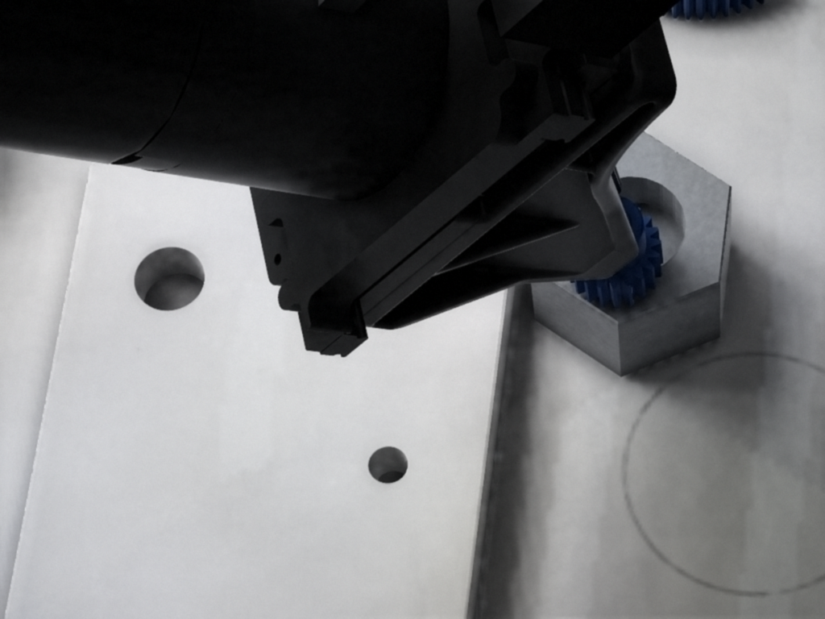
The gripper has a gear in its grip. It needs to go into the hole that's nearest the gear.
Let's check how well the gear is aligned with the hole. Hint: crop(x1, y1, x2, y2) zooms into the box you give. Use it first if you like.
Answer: crop(440, 170, 720, 450)
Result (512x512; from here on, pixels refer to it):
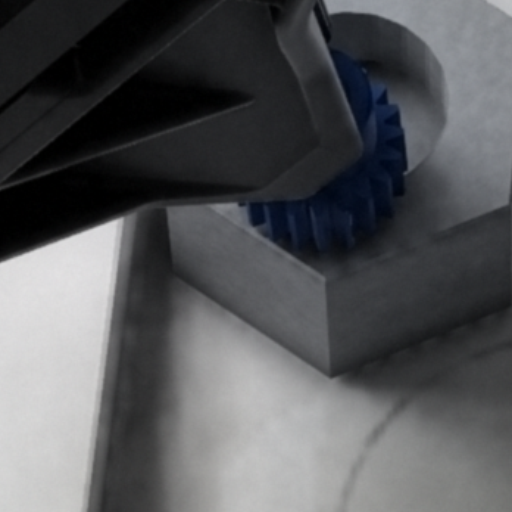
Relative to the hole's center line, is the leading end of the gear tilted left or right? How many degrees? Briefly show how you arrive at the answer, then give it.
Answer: Leading end at [320, 174]
10 mm back along its center line: [315, 139]
If it were straight, that would be at [317, 137]
The difference has a component of 2.7 px left
At about 8.01 px/mm, that's 2.7 / 8.01 = 0.3 mm
Its tail end leans asin(0.3 / 10) = 2° that way, so its leading end points right
Answer: 2 degrees right
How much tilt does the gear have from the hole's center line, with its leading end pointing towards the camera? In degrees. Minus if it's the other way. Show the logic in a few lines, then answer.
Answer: If it were straight, the gear would be seen about 27° from end-on
It's seen about 26° from end-on
Its tail end leans 27 - 26 = 1° closer to the camera, so its leading end points farther from the camera
Answer: -1
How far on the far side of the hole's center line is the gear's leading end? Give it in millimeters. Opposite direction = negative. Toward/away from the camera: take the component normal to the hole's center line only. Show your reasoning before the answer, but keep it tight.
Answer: Leading end at [320, 174], hole at [348, 100]
Gap along the axis ≈ 1.9 mm
Pushed straight in, it lands at [320, 181]
Its miss has a component of 78.7 px closer to the camera
Scale that way ≈ 7.0 px/mm
Offset = 78.7 / 7.0 = 11.2 mm
Answer: -11.2
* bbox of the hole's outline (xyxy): [247, 11, 449, 190]
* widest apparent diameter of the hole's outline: 202 px
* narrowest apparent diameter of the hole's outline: 177 px
